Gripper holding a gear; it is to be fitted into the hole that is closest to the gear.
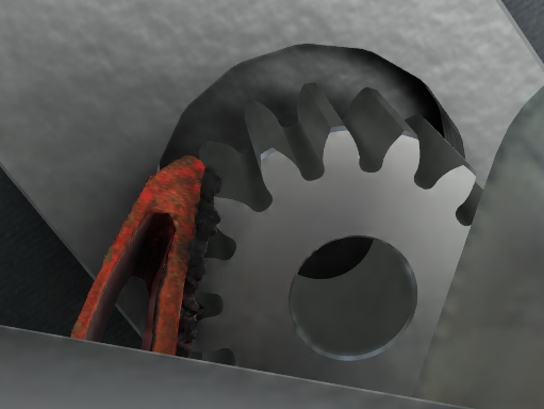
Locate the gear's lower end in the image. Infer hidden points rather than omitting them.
(323, 227)

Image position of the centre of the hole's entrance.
(315, 198)

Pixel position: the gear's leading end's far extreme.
(362, 360)

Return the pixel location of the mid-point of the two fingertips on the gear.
(346, 234)

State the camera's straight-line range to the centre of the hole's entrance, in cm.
16.3 cm

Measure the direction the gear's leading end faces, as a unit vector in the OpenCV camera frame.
[-0.15, -0.14, 0.98]

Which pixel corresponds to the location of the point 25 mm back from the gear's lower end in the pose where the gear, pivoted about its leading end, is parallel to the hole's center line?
(346, 306)

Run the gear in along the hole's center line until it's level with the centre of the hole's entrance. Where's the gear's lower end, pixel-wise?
(320, 217)

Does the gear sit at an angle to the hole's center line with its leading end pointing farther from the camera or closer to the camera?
farther

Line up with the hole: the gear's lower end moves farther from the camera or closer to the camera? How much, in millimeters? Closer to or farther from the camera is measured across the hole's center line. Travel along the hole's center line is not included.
closer, 3.0 mm

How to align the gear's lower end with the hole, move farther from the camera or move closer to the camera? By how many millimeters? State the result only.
closer, 3.0 mm

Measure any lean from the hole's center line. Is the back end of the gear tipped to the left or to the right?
right

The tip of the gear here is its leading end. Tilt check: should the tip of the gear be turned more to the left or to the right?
right
